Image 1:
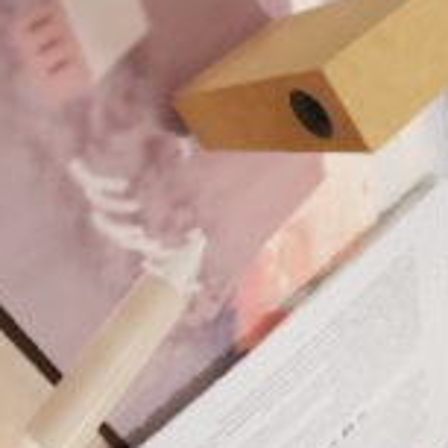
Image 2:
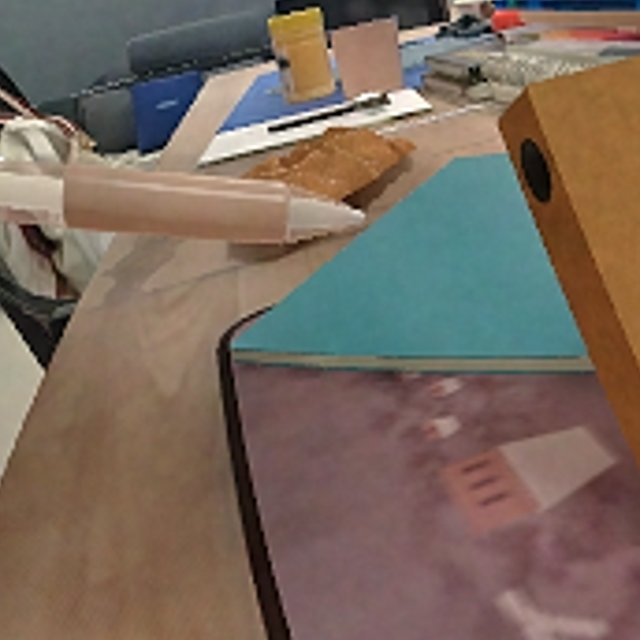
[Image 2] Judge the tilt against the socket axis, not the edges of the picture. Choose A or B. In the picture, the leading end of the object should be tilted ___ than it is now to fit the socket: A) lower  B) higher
B
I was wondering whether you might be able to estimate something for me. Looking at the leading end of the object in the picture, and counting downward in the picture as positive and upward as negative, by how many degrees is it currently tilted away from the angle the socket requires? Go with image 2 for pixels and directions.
+19°
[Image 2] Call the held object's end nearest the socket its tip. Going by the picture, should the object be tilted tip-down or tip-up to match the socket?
tip-up
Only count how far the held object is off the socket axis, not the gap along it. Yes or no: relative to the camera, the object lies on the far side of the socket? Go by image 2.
No
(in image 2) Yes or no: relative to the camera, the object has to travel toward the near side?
No
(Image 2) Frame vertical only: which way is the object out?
Toward the top
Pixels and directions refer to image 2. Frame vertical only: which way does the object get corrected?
Toward the bottom
